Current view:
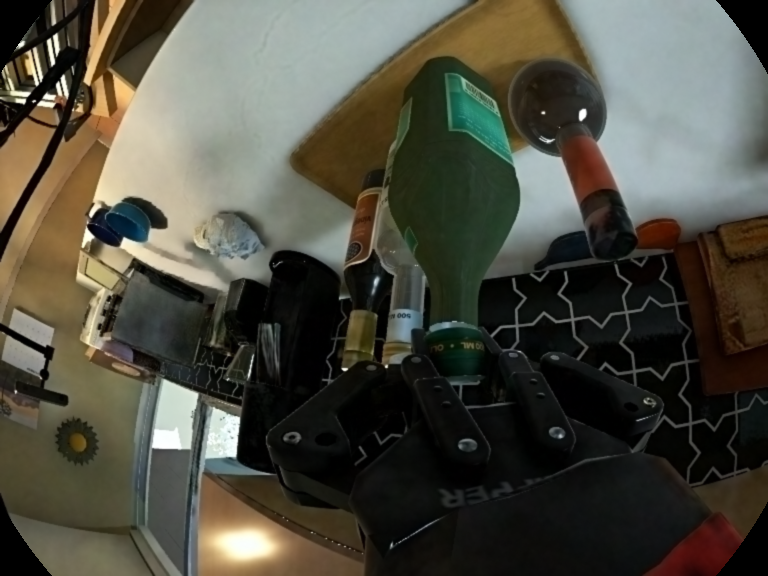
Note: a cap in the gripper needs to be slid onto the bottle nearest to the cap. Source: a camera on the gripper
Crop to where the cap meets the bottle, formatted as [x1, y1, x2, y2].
[390, 300, 490, 400]
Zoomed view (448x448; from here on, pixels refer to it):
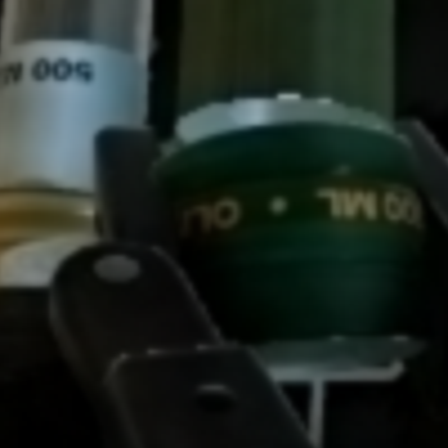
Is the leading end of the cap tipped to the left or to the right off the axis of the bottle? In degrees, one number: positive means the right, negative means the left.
-7
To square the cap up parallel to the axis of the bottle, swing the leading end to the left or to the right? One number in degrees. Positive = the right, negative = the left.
7
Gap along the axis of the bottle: 3 mm
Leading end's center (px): [281, 160]
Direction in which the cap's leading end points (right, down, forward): [0.00, -0.90, 0.44]
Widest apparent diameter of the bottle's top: 219 px
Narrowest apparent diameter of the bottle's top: 67 px
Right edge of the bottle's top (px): [394, 136]
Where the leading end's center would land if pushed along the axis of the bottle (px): [283, 133]
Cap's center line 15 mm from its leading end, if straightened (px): [275, 289]
